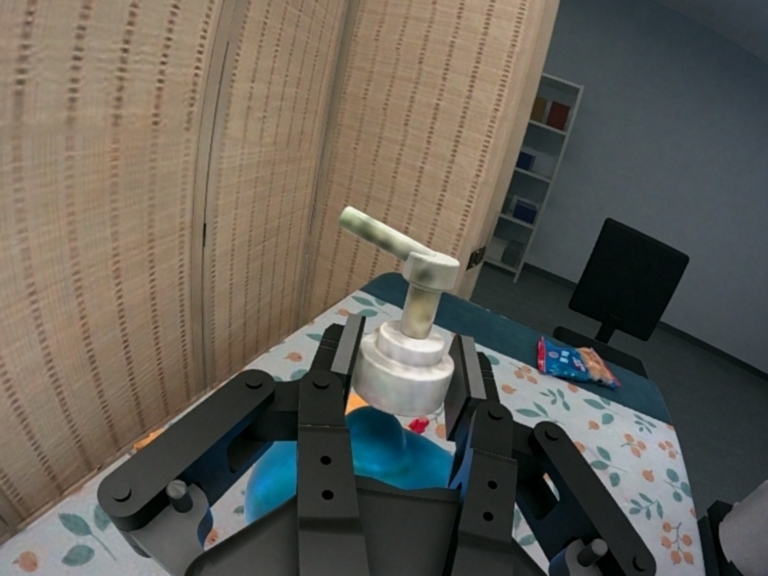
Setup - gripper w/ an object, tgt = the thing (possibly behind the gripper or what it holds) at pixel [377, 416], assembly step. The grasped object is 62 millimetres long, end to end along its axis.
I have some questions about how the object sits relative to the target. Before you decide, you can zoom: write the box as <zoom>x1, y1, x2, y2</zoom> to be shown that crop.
<zoom>250, 240, 470, 460</zoom>
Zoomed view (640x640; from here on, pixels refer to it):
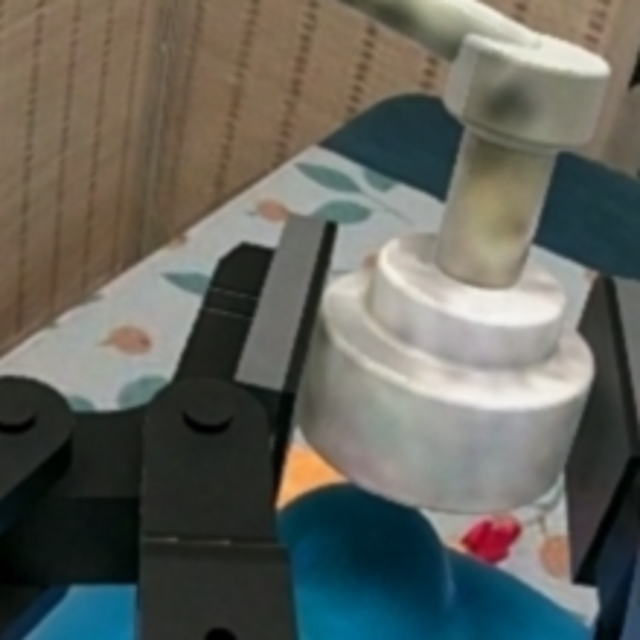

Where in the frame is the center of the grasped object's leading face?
(428, 434)

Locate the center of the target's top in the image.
(372, 514)

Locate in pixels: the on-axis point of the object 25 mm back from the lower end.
(477, 265)

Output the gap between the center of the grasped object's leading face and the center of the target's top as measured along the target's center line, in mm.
17.0 mm

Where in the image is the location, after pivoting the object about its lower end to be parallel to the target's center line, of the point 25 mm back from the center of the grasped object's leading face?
(482, 282)

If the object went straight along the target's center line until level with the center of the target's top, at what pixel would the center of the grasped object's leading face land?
(397, 521)

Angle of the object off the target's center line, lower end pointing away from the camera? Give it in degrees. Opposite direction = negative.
-9

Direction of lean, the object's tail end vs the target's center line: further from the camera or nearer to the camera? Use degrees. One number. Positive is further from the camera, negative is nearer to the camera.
9

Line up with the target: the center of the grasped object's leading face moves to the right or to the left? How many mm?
left, 3.6 mm

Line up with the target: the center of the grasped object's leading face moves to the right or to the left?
left

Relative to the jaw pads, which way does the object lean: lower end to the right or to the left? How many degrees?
left, 2 deg

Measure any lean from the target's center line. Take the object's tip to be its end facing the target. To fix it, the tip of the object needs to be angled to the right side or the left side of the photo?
It needs to be angled to the left side.

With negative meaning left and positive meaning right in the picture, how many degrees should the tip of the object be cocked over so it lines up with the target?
-3°
